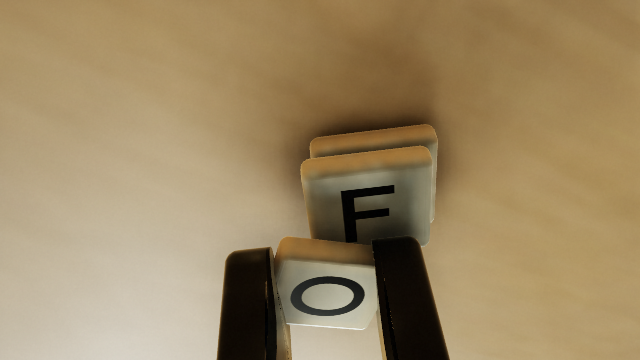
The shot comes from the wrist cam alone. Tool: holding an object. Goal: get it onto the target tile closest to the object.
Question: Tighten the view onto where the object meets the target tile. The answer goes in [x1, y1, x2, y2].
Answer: [200, 20, 540, 360]
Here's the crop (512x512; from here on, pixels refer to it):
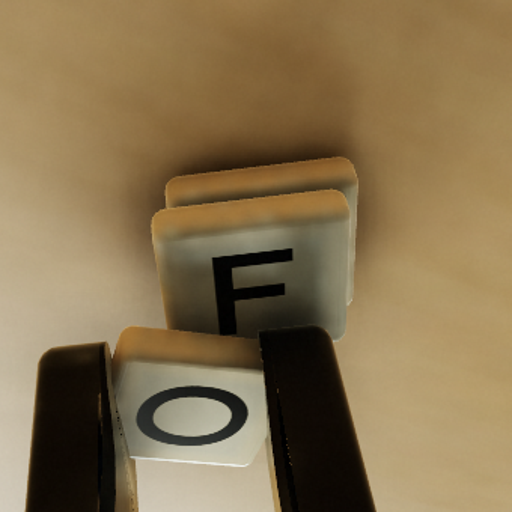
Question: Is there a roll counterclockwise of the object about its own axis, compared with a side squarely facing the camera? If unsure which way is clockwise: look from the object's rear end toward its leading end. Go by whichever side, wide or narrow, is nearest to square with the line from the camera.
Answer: no
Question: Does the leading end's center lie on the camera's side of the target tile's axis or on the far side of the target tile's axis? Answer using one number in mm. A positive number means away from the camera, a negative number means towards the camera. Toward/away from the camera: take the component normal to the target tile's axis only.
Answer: 11.7
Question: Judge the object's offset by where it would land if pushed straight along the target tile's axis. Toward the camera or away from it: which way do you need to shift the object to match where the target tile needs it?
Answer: Toward
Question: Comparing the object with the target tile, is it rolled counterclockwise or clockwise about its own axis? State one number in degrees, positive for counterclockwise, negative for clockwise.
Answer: -20
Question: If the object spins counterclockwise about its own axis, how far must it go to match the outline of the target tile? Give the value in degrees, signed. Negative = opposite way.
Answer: 20
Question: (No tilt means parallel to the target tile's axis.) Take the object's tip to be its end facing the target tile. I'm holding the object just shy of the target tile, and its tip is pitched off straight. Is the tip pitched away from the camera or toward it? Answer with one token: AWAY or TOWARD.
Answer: TOWARD
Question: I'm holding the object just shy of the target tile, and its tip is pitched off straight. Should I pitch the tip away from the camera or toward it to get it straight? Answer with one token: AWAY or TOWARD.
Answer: AWAY
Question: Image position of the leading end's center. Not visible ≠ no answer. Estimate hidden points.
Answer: [190, 385]
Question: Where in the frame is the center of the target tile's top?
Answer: [256, 293]
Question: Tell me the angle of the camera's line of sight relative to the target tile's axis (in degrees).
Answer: 46°
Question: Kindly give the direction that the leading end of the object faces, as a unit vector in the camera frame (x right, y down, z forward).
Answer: [-0.06, -0.70, 0.72]
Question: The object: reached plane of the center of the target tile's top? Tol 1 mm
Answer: yes
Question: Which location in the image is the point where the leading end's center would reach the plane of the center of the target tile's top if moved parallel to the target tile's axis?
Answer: [189, 378]
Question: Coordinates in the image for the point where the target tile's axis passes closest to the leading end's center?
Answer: [257, 300]
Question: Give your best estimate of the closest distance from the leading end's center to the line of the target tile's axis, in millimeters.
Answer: 14.2 mm
